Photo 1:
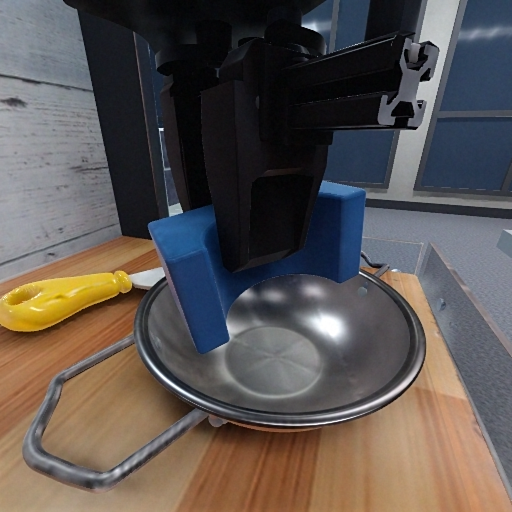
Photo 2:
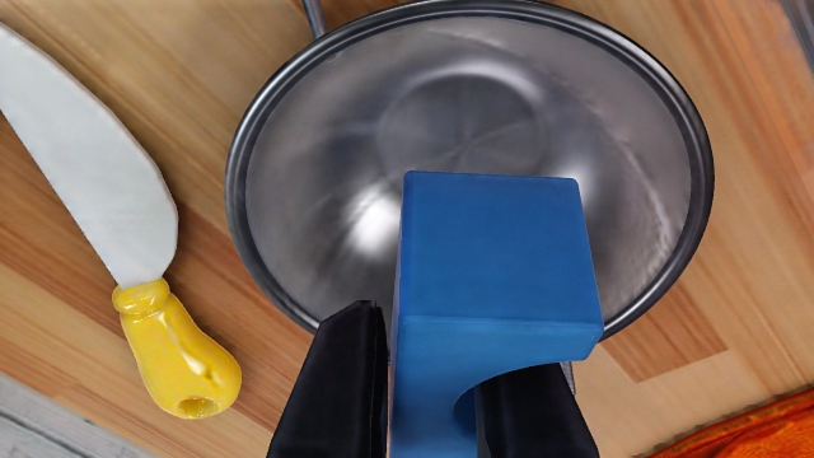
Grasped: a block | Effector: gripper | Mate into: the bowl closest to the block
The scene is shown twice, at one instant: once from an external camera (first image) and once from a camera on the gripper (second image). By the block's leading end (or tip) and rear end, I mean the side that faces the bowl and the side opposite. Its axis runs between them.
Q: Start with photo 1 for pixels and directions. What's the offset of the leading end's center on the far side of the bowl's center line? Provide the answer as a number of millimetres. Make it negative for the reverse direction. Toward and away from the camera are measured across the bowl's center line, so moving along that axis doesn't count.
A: -4.3
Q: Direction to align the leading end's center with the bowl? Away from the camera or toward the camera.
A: Away
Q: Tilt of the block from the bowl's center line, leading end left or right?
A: Right
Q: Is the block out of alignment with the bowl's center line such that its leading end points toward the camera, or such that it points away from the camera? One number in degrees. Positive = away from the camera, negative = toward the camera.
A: 7
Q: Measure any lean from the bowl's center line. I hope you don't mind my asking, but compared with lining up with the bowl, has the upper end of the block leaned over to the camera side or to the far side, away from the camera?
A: Camera side
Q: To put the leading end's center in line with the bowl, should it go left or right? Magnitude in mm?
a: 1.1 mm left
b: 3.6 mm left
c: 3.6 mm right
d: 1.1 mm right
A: c
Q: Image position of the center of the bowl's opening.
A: (276, 296)
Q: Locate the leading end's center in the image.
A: (266, 288)
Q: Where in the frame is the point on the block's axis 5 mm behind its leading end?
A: (265, 276)
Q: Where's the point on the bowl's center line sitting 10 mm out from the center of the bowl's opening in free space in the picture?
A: (277, 273)
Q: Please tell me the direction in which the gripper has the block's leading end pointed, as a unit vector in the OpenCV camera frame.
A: [0.14, 0.86, 0.49]
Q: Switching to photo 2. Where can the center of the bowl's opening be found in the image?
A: (464, 229)
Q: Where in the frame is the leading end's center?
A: (470, 269)
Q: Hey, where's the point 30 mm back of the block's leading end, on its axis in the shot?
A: (476, 411)
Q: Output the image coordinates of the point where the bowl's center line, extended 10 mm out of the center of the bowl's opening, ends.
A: (466, 264)
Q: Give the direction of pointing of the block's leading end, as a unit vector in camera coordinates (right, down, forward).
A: [0.02, -0.79, 0.61]
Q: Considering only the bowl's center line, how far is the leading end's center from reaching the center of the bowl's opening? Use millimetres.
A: 6.1 mm
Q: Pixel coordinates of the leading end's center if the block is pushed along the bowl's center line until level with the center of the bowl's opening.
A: (469, 248)
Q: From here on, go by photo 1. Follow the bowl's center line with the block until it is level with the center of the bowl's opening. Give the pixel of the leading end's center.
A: (266, 302)
